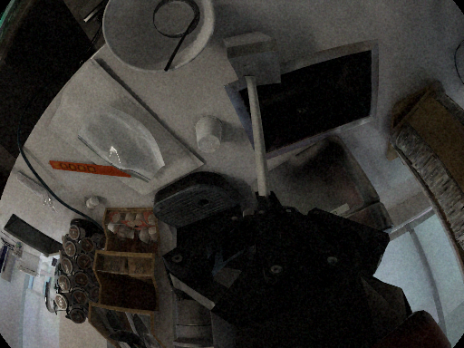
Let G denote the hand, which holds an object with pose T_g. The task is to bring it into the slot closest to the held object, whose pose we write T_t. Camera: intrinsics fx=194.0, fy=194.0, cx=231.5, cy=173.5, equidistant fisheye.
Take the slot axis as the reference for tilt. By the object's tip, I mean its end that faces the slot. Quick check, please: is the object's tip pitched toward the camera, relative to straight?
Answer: No
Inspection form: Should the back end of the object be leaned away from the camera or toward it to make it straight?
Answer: The back end should be leaned 20° away from the camera.
